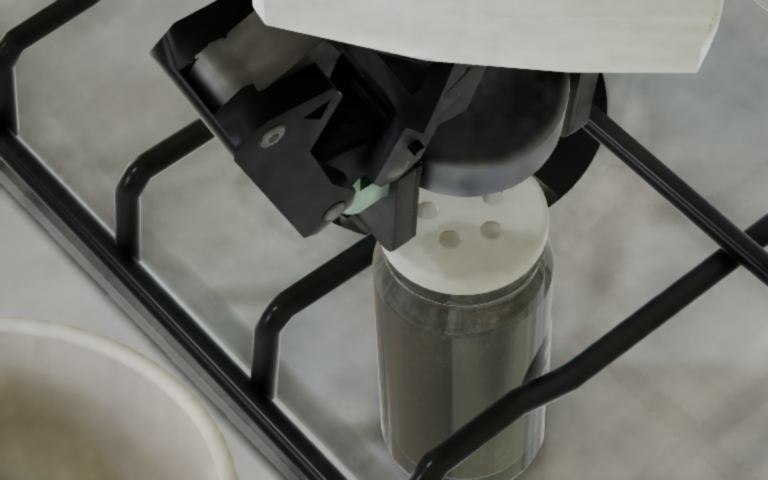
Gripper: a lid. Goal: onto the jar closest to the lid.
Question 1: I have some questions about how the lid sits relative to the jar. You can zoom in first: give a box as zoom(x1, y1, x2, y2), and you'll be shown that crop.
zoom(190, 0, 660, 470)
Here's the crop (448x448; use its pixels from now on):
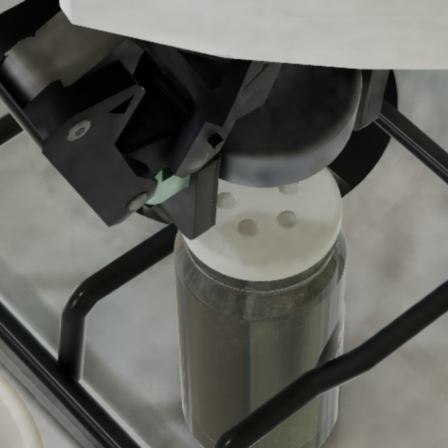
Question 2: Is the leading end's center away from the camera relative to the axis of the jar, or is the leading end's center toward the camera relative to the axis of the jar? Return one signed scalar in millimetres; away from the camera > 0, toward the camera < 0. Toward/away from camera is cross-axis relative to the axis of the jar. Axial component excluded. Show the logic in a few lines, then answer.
Leading end at [260, 104], jar at [260, 201]
Gap along the axis ≈ 36.5 mm
Pushed straight on, it lands at [260, 200]
Its miss has a component of 1.1 px away from the camera
Scale that way ≈ 3.34 px/mm
Offset = 1.1 / 3.34 = 0.3 mm
Final answer: 0.3
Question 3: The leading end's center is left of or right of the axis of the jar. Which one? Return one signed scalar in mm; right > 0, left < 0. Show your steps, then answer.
Leading end at [260, 104], jar at [260, 201]
Gap along the axis ≈ 36.5 mm
Pushed straight on, it lands at [260, 200]
Its miss has a component of 0.8 px right
Scale that way ≈ 4.16 px/mm
Offset = 0.8 / 4.16 = 0.2 mm
Final answer: 0.2
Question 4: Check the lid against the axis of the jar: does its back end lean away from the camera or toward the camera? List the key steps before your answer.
If it were straight, the lid would be seen about 39° from end-on
It's seen about 30° from end-on
Its back end leans 39 - 30 = 9° toward the camera, so its leading end points away from the camera
Final answer: toward
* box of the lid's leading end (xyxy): [164, 22, 355, 189]
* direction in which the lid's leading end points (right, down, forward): [-0.04, 0.45, 0.89]
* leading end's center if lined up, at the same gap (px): [259, 105]
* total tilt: 10 degrees
